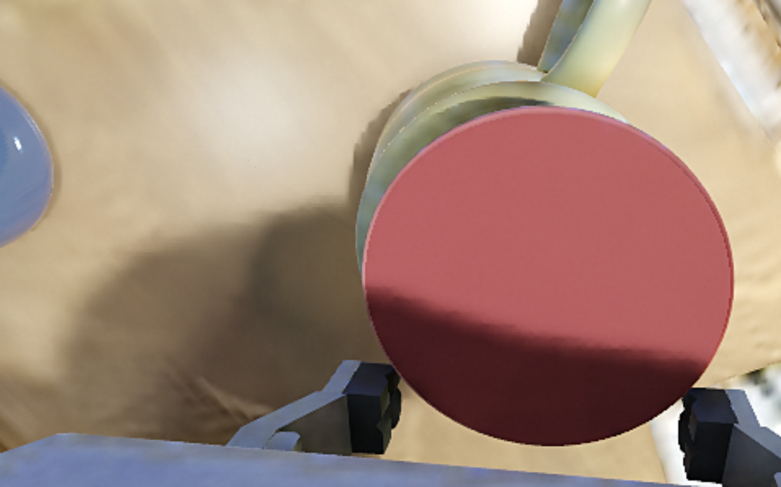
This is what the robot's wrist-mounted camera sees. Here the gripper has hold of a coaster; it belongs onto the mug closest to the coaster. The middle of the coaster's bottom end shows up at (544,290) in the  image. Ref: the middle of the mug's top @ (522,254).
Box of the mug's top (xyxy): [364, 94, 671, 384]
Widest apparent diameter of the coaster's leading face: 366 px
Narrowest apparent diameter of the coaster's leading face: 331 px
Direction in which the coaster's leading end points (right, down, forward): [0.08, -0.38, 0.92]
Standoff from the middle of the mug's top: 36 mm
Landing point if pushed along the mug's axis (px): (525,241)
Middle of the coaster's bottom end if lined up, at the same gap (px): (541,306)
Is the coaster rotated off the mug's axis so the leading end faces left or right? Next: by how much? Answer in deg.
12° right
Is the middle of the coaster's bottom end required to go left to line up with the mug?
Yes
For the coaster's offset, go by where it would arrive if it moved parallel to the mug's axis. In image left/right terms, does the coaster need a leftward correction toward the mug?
Yes
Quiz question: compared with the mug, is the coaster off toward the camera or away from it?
Toward it
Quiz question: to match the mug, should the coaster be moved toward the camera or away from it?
Away from it
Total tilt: 12°
